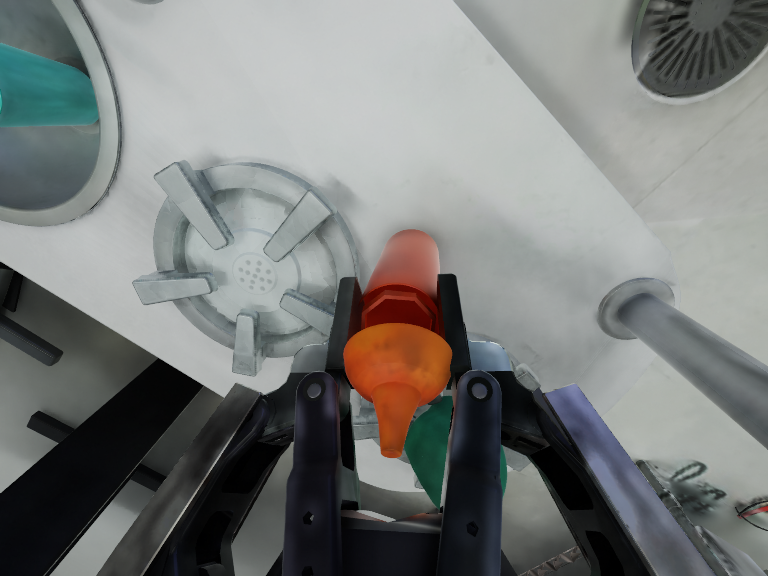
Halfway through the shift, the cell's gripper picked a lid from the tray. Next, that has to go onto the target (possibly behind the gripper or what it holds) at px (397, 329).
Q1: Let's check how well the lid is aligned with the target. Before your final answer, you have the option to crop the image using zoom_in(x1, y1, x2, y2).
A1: zoom_in(280, 230, 530, 480)
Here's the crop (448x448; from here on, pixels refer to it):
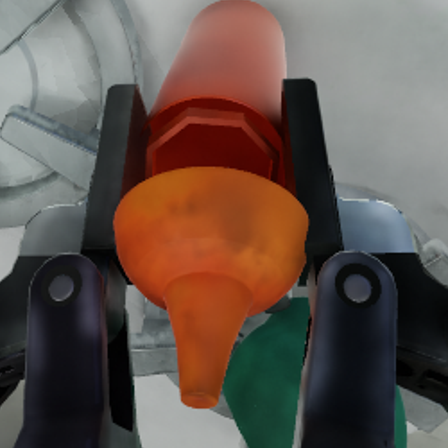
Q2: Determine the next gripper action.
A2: Tilt the lid's tail end 16° nearer to the camera, pivoting on its leading end. Then guide it straight on.
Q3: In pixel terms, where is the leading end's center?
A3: [211, 231]
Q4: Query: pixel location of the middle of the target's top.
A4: [210, 177]
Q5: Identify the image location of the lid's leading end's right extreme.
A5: [309, 235]
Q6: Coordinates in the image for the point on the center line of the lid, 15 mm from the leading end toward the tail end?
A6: [210, 308]
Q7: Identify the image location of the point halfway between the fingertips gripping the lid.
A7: [213, 106]
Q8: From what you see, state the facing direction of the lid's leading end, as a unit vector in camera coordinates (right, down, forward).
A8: [0.05, -0.64, 0.77]
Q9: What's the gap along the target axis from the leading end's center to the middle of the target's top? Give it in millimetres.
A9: 18 mm
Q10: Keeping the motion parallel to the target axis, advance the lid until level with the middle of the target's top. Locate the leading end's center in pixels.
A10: [213, 178]
